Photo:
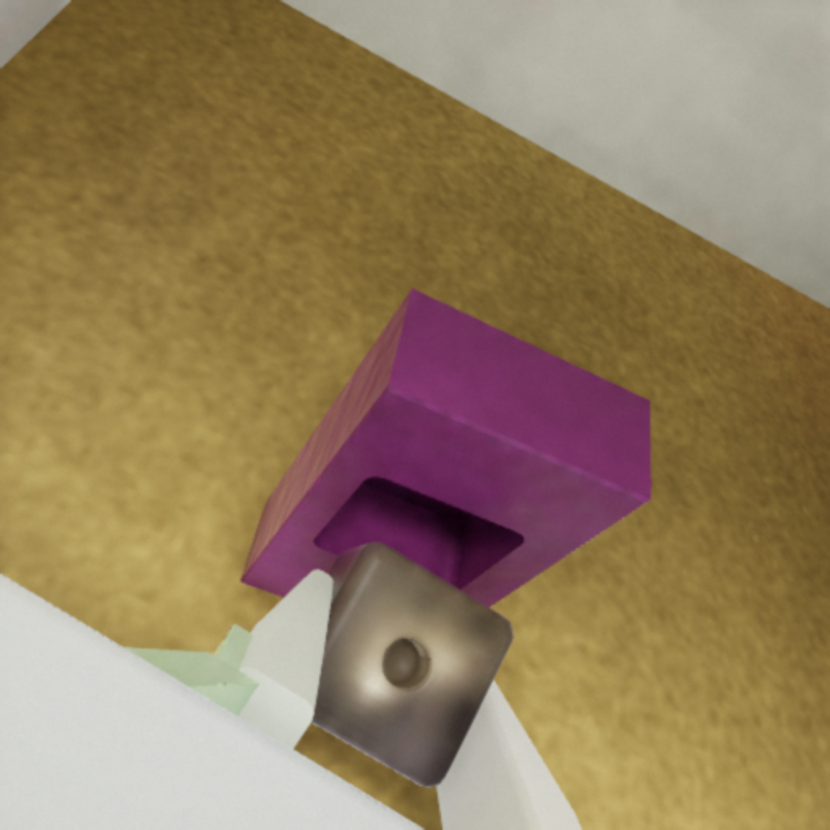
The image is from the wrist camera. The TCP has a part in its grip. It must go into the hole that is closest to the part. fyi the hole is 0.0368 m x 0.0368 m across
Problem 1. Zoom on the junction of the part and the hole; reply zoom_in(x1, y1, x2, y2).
zoom_in(220, 360, 690, 830)
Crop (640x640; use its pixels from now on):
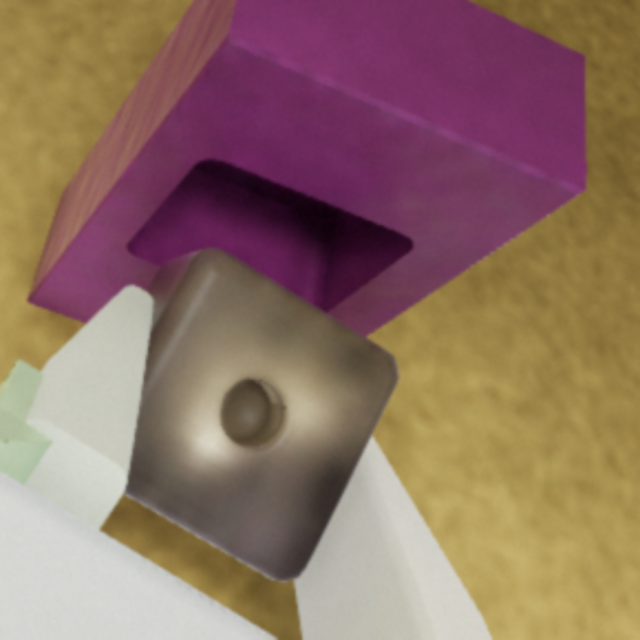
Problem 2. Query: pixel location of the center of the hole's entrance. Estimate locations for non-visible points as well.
(263, 247)
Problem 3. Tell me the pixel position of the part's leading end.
(280, 303)
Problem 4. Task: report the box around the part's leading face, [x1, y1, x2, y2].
[169, 239, 410, 360]
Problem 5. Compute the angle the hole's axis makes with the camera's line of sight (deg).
61
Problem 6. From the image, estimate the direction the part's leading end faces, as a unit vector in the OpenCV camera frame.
[0.48, -0.82, 0.31]
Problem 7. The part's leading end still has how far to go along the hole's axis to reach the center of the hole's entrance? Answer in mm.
9 mm
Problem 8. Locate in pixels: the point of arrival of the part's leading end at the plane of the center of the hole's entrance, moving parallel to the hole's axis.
(289, 252)
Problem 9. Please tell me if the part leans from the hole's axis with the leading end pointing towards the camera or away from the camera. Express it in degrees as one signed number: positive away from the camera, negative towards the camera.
-18
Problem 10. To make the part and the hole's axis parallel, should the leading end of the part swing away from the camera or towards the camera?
Away
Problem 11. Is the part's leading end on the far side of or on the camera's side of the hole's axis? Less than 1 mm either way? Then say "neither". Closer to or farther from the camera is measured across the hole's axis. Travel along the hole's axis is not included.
neither
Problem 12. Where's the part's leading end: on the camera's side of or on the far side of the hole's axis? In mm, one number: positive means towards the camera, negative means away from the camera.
0
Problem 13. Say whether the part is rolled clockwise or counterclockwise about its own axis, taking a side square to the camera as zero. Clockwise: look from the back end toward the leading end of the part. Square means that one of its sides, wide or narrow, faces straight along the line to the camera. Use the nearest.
Clockwise
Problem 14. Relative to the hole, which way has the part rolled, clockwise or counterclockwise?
Counterclockwise
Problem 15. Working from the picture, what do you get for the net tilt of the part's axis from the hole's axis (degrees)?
25
